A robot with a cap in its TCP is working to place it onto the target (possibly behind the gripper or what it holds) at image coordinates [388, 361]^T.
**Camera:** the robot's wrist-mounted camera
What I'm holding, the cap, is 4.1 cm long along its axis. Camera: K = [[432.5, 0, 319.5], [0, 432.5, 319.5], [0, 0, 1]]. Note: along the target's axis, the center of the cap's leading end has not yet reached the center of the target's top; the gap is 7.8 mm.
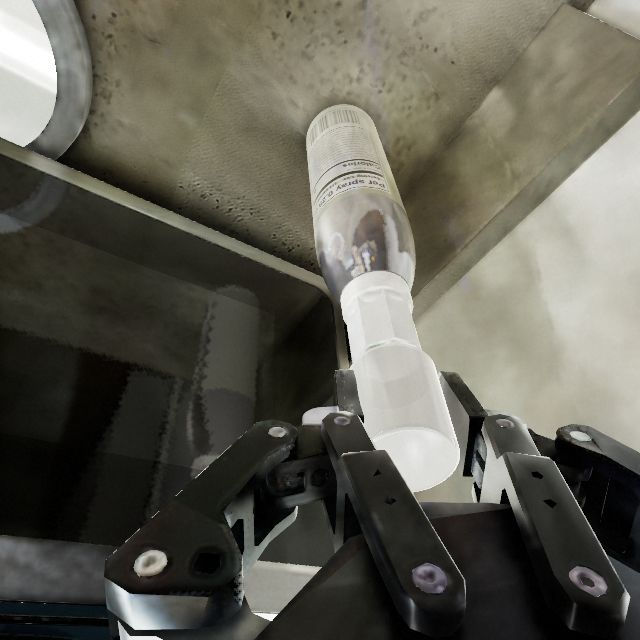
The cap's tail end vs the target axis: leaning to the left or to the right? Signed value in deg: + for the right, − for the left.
0

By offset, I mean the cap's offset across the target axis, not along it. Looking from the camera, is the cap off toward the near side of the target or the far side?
Far side

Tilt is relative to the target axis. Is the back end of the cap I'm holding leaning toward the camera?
Yes.

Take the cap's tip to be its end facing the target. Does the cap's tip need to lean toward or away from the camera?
It needs to lean toward the camera.
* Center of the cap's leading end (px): (391, 379)
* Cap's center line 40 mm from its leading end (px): (408, 460)
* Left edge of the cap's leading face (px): (347, 387)
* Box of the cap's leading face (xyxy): [347, 343, 436, 410]
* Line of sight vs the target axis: 53 deg
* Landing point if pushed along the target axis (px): (388, 363)
